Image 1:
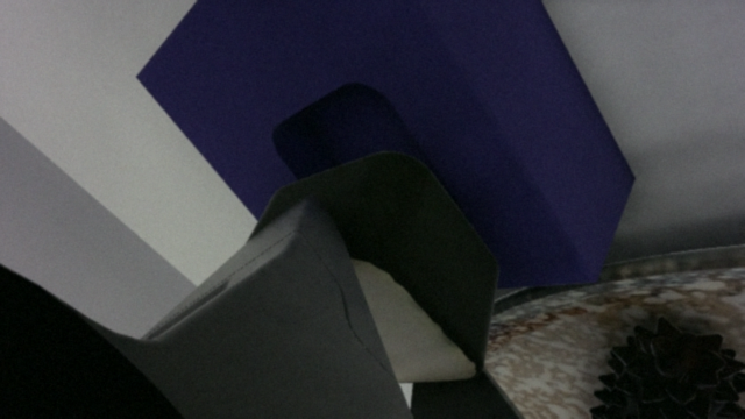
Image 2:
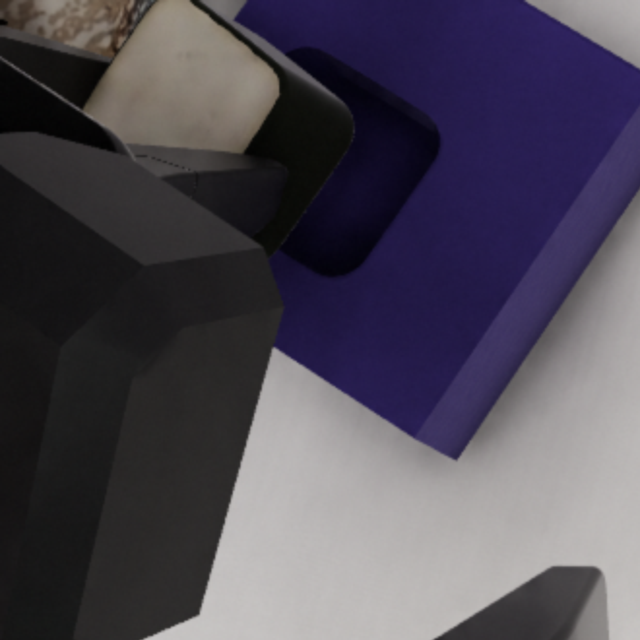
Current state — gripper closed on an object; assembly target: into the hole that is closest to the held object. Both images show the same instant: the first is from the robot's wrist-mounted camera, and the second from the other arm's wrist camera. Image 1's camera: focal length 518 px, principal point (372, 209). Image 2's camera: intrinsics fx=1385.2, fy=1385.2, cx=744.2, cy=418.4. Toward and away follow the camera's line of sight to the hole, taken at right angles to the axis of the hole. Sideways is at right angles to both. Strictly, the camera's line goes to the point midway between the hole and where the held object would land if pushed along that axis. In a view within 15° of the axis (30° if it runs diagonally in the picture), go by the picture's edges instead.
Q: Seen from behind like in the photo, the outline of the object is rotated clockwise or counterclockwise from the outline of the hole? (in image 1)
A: clockwise
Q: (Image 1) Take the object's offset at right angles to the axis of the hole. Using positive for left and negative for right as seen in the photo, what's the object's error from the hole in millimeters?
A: -10.5 mm
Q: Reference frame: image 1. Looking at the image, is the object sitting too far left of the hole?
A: No
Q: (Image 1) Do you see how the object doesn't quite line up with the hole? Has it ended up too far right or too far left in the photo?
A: It's ended up too far right.
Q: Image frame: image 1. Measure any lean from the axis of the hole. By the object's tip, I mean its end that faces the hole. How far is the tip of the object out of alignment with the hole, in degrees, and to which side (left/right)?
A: 14 degrees, left
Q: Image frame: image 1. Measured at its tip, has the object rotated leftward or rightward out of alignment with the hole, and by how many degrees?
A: Leftward, 14°
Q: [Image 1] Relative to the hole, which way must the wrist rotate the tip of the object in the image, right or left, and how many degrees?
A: Right, 14 degrees
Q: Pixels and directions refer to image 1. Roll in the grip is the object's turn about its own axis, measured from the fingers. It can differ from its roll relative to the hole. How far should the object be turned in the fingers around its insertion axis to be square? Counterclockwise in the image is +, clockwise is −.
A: 6°
